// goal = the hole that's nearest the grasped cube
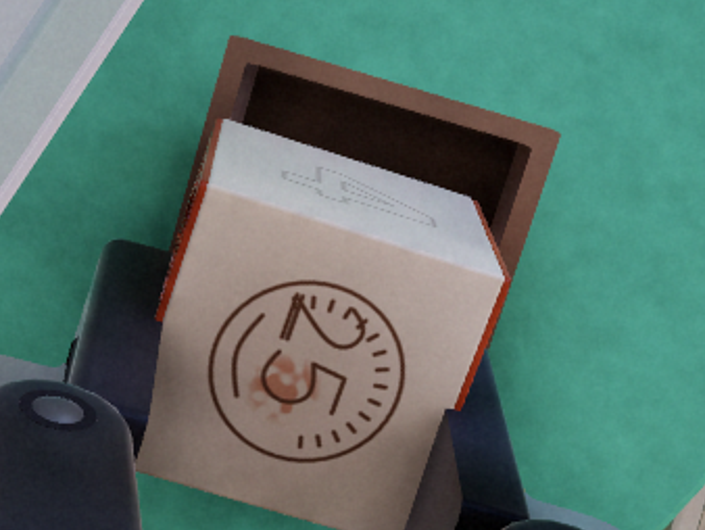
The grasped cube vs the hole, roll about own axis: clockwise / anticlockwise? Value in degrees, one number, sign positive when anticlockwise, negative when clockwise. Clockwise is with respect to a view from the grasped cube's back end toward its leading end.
-3
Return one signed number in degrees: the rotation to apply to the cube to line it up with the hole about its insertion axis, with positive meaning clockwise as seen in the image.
-3
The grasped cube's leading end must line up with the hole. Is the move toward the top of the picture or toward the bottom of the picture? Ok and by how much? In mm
up, 4.0 mm
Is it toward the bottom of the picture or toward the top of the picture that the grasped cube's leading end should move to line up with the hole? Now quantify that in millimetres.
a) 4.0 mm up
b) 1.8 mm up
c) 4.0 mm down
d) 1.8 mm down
a
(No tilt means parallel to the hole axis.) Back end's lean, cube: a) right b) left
a
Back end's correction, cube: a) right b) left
b
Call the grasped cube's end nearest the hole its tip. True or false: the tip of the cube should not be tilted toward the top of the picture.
True
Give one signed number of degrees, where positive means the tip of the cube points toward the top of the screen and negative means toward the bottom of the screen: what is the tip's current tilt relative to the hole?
5
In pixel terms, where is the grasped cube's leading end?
[305, 278]
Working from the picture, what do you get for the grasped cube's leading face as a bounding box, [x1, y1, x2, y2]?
[137, 113, 477, 432]
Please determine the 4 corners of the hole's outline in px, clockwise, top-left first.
[244, 60], [532, 146], [446, 410], [170, 327]
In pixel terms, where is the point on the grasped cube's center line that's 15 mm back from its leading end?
[308, 323]
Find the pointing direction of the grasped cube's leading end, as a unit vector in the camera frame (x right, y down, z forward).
[-0.03, -0.30, 0.95]
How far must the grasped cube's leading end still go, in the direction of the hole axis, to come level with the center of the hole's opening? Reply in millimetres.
Hard to tell when looking along the axis: roughly 0 to 16 mm. A look from the side would help.
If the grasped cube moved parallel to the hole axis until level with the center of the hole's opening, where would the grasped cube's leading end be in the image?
[307, 273]
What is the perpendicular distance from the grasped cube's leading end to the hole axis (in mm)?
6.0 mm
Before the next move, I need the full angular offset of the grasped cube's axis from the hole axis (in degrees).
7°
